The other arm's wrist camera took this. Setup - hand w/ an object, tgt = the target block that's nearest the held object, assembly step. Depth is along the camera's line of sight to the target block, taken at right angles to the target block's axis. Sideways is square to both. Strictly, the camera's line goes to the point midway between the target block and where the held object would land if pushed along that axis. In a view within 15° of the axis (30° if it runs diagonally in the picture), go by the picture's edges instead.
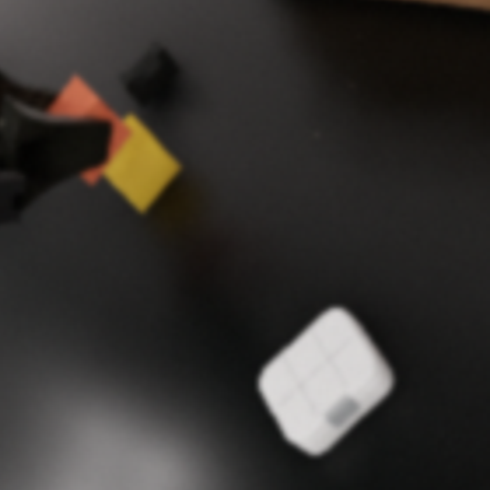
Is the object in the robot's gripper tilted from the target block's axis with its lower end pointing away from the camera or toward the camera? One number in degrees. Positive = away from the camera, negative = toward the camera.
4.8

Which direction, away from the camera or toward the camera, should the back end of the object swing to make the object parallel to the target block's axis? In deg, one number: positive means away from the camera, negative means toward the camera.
4.8

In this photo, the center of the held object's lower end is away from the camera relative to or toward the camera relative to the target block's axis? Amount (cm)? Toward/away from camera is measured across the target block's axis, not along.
Hard to tell from this view: somewhere between 1.40 cm toward and 0.20 cm away. A closer look or another angle would help.
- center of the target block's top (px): (120, 146)
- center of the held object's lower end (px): (101, 146)
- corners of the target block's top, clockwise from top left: (130, 112), (152, 134), (111, 183), (90, 158)
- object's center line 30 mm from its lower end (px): (69, 116)
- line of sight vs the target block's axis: 58.3°
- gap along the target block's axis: 1.74 cm
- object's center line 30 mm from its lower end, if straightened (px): (69, 112)
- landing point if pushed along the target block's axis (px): (119, 165)
